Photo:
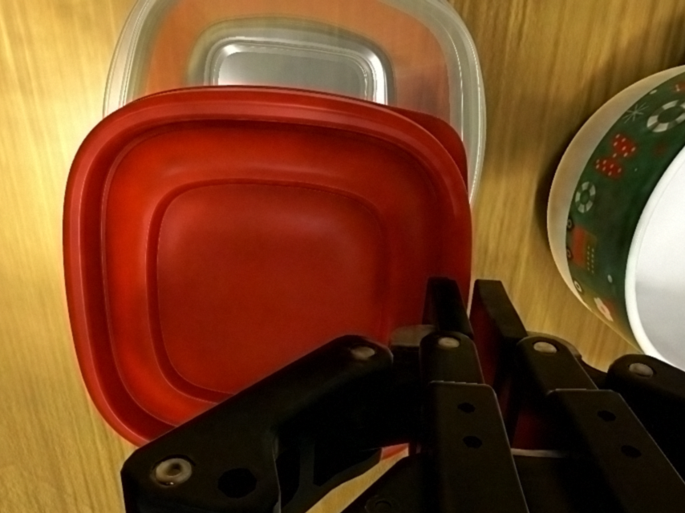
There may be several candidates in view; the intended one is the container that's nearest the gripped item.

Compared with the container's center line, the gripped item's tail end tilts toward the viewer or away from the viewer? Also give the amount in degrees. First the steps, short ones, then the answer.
Leading end at (278, 286)
10 mm back along its center line: (275, 298)
If it were straight, that would be at (281, 300)
The difference has a component of 3.0 px toward the viewer
At about 3.24 px/mm, that's 3.0 / 3.24 = 0.9 mm
Its tail end leans asin(0.9 / 10) = 5° that way, so its leading end points away from the viewer
=> Toward, 5°
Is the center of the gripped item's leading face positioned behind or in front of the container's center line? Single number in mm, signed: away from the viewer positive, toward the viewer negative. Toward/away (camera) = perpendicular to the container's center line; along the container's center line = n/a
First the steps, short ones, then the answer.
Leading end at (278, 286), container at (308, 170)
Gap along the axis ≈ 19.4 mm
Pushed straight on, it lands at (274, 264)
Its miss has a component of 79.9 px away from the viewer
Scale that way ≈ 3.06 px/mm
Offset = 79.9 / 3.06 = 26.1 mm
=> 26.1
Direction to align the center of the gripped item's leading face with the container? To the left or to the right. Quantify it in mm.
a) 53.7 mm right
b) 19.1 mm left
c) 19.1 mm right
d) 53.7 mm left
c
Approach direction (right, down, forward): [-0.18, -0.41, 0.89]
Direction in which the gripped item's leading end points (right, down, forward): [-0.02, -0.37, 0.93]
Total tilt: 10°
